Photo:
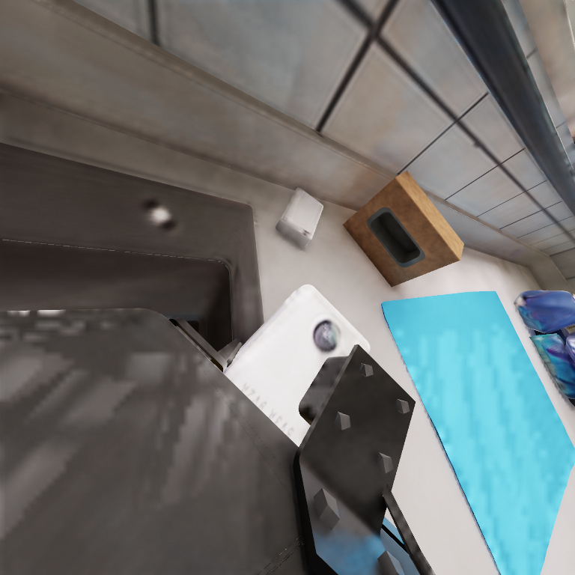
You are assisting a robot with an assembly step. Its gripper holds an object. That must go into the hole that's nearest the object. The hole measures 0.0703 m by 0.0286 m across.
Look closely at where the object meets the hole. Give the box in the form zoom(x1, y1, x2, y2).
zoom(180, 170, 460, 450)
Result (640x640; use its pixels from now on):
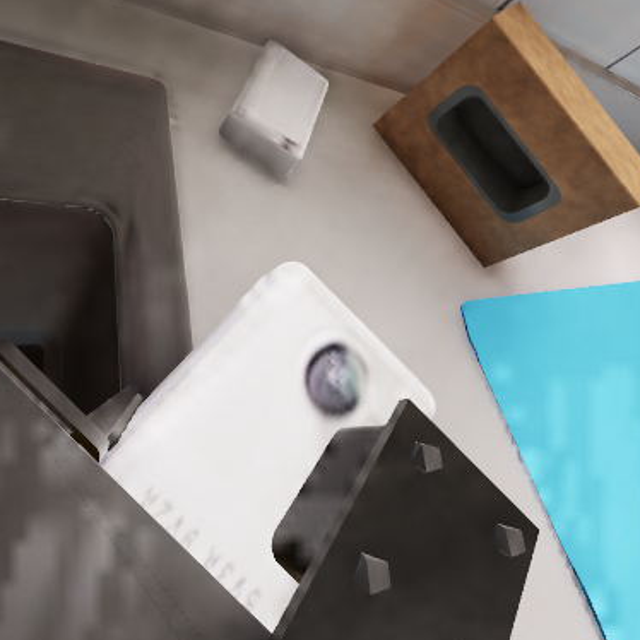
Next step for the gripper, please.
Tilt the object's tail end 4 deg right and 16 deg toward the top of the picture, pivoting on its leading end. Move the object 2.3 mm left and 0.7 mm toward the top of the picture. Then slide it straight in.
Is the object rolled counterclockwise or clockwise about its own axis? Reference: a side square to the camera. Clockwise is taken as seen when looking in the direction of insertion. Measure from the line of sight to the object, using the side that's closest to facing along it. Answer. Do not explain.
clockwise
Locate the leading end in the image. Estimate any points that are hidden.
(354, 330)
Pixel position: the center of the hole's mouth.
(490, 156)
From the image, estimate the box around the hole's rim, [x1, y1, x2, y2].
[437, 96, 549, 213]
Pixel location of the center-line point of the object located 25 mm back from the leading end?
(309, 386)
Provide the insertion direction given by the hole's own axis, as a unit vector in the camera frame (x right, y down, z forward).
[0.63, -0.51, 0.58]
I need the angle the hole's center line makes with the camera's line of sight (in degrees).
24
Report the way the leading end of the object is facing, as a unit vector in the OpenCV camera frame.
[0.66, -0.67, 0.35]
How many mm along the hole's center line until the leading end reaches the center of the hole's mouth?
161.3 mm
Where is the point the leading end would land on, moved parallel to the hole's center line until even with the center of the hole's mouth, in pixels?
(494, 159)
